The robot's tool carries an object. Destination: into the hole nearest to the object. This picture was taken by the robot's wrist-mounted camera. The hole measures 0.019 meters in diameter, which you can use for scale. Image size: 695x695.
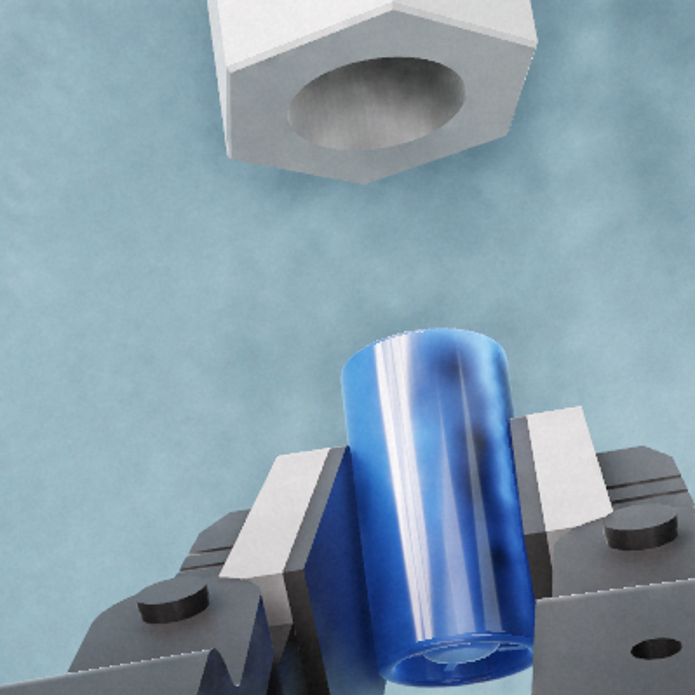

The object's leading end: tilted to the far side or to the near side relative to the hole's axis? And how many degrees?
far side, 7 degrees

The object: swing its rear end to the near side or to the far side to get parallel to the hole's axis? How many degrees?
far side, 7 degrees

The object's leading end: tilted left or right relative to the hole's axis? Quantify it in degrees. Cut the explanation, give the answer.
right, 1 degree

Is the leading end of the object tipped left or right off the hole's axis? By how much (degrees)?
right, 1 degree

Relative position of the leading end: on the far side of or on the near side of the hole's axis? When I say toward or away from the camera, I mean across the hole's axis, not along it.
near side

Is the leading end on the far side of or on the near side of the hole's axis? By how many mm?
near side, 5.0 mm

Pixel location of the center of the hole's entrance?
[377, 105]

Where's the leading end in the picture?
[423, 367]

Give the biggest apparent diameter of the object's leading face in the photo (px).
167 px

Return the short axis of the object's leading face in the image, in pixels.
74 px

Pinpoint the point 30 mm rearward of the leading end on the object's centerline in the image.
[462, 663]

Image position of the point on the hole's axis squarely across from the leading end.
[421, 384]

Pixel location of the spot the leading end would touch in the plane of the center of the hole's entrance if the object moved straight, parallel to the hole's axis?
[377, 81]

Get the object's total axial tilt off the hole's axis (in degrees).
7 degrees
